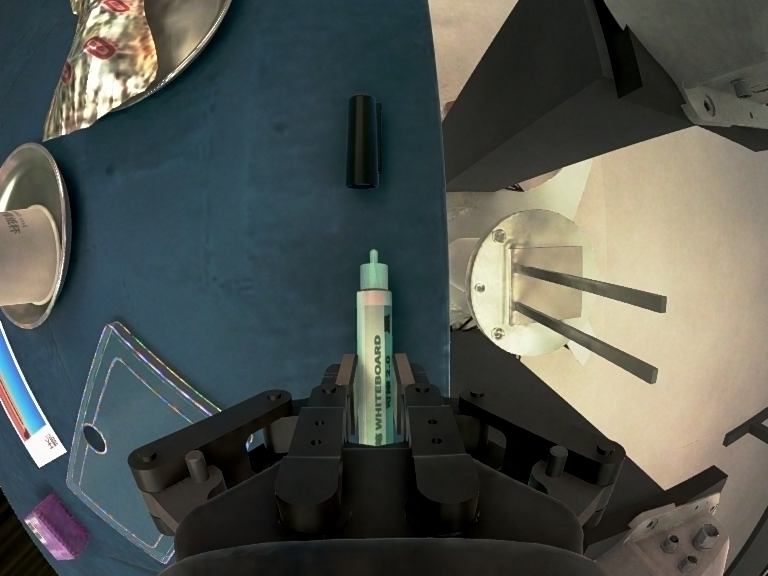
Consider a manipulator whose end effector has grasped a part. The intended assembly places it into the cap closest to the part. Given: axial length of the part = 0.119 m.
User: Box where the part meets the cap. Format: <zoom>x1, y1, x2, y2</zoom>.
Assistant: <zoom>270, 140, 460, 330</zoom>
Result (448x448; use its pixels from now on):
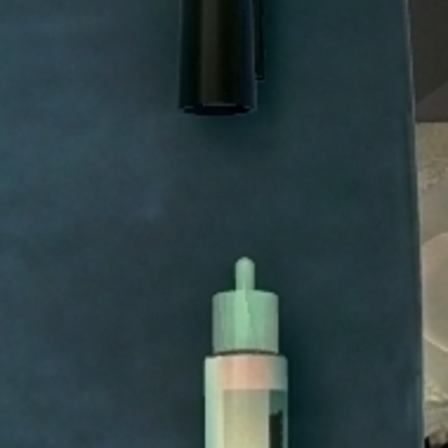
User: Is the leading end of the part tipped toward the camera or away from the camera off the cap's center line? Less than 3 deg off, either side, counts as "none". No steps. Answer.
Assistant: Away
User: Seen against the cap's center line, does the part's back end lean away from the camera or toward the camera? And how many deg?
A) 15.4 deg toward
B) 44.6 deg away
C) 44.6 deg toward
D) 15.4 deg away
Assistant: A
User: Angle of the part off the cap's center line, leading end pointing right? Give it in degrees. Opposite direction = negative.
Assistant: 0.4
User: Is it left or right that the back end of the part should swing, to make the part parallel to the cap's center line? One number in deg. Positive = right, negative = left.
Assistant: 0.4
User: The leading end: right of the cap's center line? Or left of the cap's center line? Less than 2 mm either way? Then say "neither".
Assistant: Right
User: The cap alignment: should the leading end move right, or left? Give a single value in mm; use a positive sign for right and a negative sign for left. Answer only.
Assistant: -5.3
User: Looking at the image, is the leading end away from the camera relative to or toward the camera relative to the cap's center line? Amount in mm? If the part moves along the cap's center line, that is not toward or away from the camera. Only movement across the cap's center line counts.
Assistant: Can't tell exactly from this view: probably between 11.0 mm toward and 3.0 mm away. A closer look or another angle would help.
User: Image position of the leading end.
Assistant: (244, 257)
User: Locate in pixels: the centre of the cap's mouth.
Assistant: (216, 110)
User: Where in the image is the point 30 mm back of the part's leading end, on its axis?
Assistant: (246, 409)
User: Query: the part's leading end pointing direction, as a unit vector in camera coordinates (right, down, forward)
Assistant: [-0.01, -0.99, 0.12]
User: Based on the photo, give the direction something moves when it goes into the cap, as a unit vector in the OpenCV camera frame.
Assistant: [-0.01, -0.99, -0.14]
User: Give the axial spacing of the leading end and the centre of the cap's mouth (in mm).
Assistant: 30.2 mm
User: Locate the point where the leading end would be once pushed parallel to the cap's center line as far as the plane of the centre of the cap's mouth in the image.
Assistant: (243, 106)
